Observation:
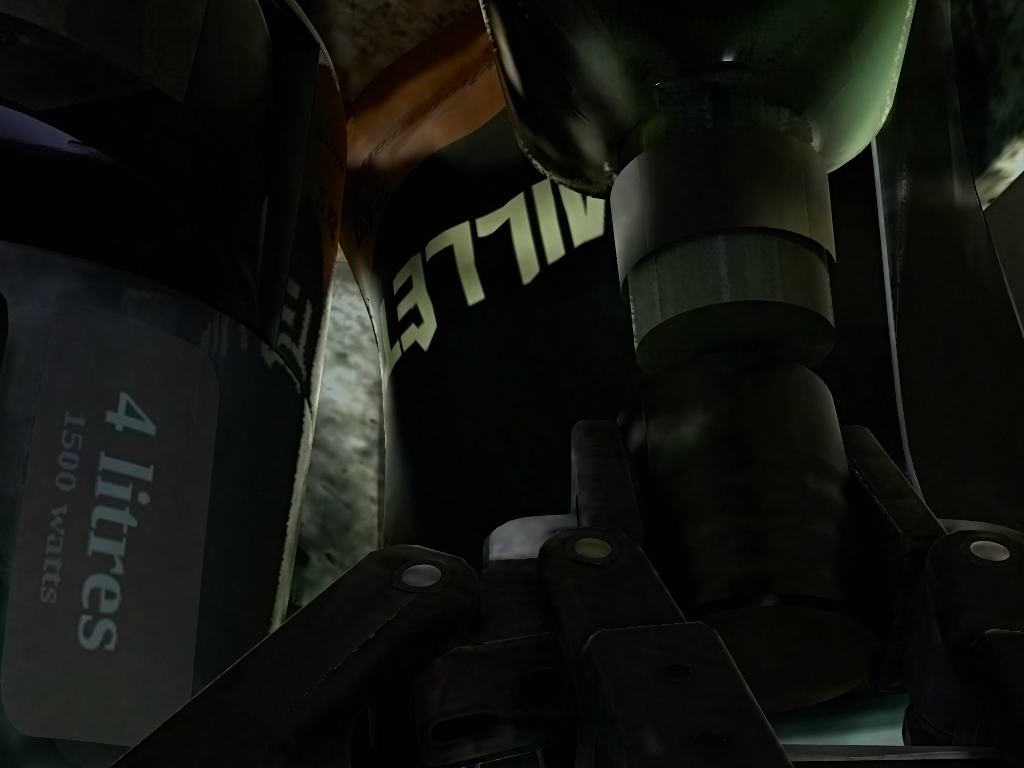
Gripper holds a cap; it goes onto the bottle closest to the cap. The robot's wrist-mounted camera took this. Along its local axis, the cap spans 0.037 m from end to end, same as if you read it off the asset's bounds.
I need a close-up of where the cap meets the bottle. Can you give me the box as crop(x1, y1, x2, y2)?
crop(464, 208, 1024, 768)
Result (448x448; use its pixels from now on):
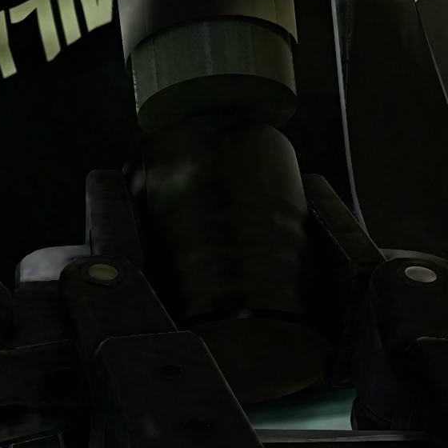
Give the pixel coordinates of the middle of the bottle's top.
[216, 113]
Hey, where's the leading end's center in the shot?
[208, 172]
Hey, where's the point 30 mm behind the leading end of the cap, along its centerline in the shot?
[229, 321]
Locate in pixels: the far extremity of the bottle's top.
[219, 146]
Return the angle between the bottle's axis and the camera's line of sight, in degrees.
63°
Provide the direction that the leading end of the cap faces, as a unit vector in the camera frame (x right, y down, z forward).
[0.01, -0.76, 0.65]
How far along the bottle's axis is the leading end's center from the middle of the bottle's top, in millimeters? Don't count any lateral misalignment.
7.5 mm
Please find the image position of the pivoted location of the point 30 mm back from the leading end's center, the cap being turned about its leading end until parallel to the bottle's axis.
[224, 339]
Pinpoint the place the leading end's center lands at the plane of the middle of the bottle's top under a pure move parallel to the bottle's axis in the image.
[204, 134]
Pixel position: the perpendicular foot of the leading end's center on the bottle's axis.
[220, 152]
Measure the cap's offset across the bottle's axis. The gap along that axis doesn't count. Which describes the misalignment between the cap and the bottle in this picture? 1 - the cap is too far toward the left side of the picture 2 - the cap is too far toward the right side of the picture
1
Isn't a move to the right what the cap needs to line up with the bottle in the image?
Yes
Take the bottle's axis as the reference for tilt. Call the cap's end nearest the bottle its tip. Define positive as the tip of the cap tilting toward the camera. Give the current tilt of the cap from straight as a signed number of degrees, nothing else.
-14
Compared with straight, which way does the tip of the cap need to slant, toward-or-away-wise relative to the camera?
Toward the camera
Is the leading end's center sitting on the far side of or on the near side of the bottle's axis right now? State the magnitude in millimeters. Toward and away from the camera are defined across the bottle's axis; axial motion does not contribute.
Far side, 8.1 mm
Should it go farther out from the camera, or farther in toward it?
Farther in toward the camera, 8.1 mm.
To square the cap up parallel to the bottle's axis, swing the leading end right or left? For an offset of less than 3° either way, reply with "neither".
neither
